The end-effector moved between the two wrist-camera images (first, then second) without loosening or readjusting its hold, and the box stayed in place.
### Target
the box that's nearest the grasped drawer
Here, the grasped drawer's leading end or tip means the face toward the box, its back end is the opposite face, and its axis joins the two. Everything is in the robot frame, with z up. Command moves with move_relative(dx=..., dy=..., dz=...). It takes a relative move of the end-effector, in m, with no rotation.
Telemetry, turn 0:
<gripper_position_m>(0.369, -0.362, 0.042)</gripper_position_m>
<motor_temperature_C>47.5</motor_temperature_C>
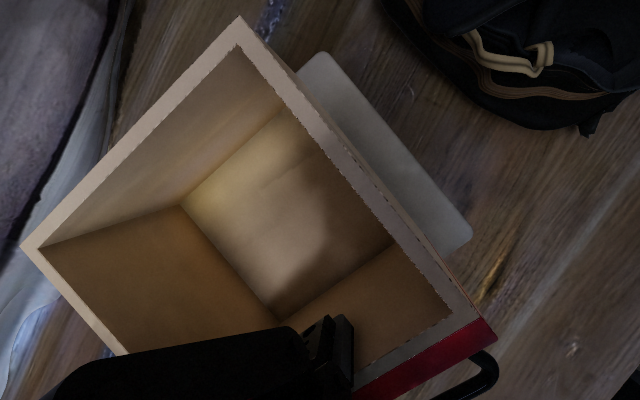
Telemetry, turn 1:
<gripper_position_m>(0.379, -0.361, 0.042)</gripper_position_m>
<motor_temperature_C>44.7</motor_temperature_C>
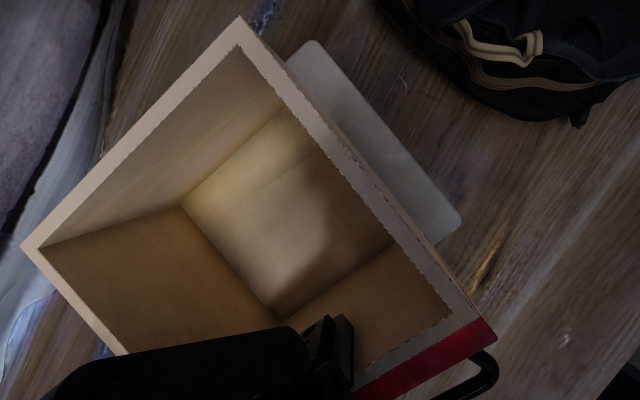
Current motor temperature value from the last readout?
44.7 C
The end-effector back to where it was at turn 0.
move_relative(dx=-0.010, dy=-0.001, dz=0.000)
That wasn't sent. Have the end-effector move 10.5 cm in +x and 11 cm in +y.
move_relative(dx=0.105, dy=0.110, dz=0.000)
